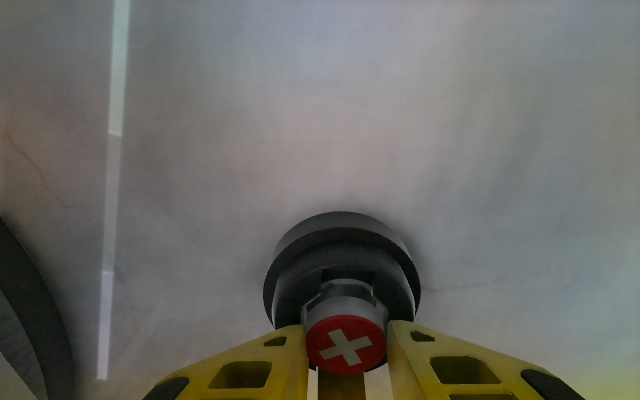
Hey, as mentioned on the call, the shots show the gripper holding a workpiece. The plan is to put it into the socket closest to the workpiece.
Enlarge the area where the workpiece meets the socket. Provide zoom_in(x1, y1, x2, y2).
zoom_in(250, 220, 430, 400)
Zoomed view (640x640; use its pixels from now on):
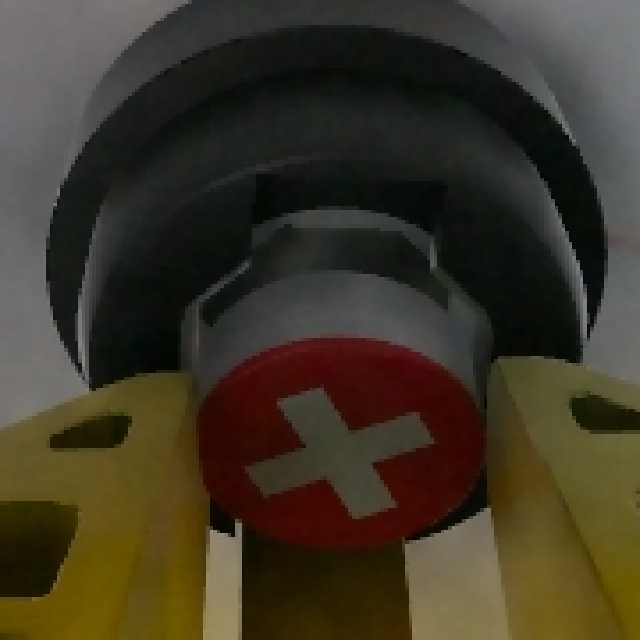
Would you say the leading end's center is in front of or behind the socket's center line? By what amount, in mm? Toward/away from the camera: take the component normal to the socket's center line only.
in front, 0.5 mm
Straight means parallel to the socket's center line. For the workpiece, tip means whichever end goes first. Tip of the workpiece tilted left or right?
Right
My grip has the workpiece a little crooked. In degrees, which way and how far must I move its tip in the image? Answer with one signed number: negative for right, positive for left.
2°
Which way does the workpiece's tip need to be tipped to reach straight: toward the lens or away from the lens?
Away from the lens, by 6°.
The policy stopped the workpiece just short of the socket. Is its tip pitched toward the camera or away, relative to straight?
Its tip is pitched toward the camera.
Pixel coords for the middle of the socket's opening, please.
(335, 351)
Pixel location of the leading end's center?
(334, 372)
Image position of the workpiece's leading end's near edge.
(323, 267)
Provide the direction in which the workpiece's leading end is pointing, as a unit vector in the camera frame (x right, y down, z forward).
[0.02, -0.45, 0.89]
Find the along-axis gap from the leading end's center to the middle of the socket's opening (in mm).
3.0 mm
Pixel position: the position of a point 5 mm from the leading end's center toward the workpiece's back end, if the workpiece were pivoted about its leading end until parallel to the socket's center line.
(338, 417)
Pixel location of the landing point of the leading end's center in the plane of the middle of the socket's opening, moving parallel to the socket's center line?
(331, 347)
